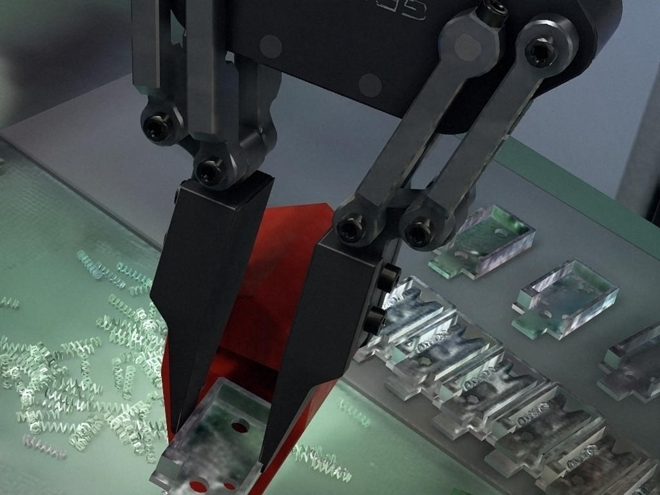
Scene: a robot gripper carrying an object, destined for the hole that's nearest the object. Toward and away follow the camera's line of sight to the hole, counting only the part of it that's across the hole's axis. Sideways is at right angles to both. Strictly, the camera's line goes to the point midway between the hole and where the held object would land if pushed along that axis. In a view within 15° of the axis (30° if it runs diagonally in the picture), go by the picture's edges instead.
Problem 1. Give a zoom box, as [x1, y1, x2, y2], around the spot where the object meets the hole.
[130, 265, 360, 495]
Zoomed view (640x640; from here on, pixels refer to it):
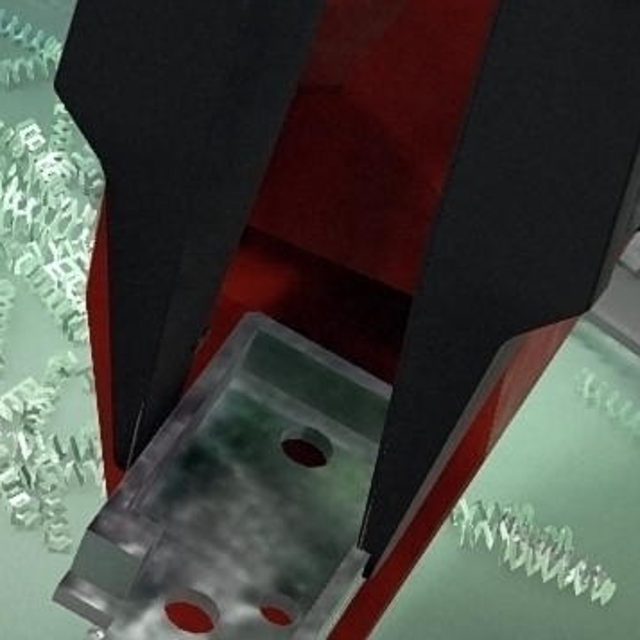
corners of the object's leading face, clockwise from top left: [250, 306], [458, 422], [432, 477], [226, 361]
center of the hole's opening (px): [298, 287]
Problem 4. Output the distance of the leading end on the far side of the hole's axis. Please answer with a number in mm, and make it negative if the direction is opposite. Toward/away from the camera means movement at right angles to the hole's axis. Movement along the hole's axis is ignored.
2
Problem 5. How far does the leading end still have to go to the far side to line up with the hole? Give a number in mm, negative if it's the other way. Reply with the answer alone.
-2
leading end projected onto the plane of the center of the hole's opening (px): [365, 358]
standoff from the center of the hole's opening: 5 mm
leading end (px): [341, 391]
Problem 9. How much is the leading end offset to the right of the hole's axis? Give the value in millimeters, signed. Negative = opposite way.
8
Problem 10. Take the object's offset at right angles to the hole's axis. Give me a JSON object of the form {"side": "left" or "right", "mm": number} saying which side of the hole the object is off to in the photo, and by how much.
{"side": "right", "mm": 8}
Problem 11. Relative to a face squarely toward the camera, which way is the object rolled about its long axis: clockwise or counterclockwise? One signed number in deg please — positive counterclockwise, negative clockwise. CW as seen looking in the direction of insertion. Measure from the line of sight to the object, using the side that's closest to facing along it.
7.8
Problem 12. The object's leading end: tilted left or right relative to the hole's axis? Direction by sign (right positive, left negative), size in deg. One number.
-0.4
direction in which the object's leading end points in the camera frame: [0.37, -0.50, 0.78]
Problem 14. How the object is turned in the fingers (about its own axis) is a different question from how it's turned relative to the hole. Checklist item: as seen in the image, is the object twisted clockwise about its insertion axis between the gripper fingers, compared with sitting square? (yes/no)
Yes
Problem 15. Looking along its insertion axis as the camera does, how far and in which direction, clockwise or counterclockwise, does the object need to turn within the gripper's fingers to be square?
It needs to turn 8.1° counterclockwise in the fingers.
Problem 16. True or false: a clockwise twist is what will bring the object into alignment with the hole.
False
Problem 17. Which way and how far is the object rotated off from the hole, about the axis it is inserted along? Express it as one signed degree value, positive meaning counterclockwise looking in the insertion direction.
-8.5°
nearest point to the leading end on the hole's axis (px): [273, 320]
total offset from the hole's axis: 8 mm
